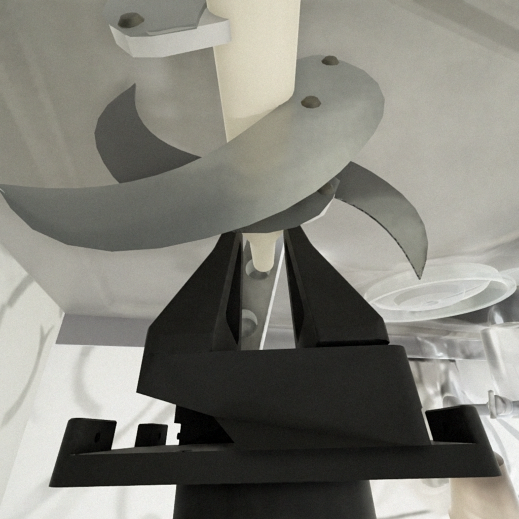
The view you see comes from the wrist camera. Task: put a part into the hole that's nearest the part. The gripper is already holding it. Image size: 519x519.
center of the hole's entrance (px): [258, 268]
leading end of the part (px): [263, 263]
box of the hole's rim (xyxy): [245, 257, 270, 280]
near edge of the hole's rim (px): [258, 280]
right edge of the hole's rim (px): [270, 268]
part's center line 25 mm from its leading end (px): [262, 238]
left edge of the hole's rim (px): [245, 268]
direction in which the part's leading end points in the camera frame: [0.03, 0.53, 0.85]
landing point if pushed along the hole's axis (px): [263, 265]
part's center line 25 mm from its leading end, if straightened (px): [263, 241]
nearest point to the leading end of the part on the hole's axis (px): [257, 266]
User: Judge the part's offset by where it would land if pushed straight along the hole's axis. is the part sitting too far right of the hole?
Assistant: yes
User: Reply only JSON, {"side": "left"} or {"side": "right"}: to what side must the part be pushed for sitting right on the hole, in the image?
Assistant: {"side": "left"}
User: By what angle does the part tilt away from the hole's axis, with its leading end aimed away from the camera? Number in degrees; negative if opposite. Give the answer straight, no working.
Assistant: -4
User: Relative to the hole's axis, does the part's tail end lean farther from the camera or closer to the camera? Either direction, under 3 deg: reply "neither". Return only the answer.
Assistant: farther
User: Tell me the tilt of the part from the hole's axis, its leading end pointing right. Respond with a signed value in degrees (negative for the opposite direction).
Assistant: 1
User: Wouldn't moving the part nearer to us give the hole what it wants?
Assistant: Yes
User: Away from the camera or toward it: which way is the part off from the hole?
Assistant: away
